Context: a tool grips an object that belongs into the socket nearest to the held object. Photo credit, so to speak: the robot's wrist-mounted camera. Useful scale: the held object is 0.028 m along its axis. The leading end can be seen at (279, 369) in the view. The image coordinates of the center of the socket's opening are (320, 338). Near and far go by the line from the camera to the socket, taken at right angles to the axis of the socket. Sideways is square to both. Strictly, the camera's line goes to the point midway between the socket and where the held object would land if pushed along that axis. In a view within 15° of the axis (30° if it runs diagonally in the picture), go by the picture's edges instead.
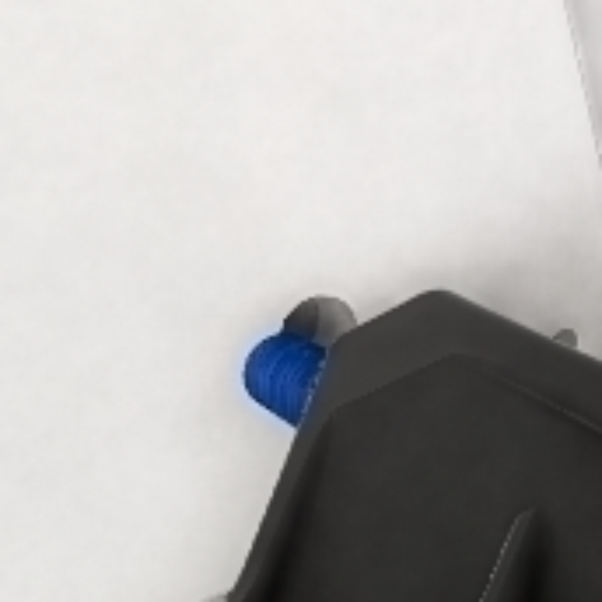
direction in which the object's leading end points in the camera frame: [-0.39, -0.01, 0.92]
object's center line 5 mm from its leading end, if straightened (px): (300, 381)
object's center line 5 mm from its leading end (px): (301, 382)
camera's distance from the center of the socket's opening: 13.3 cm
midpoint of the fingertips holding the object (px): (443, 358)

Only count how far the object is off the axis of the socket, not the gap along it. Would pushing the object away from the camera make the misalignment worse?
No
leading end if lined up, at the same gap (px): (331, 343)
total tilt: 1.1 degrees
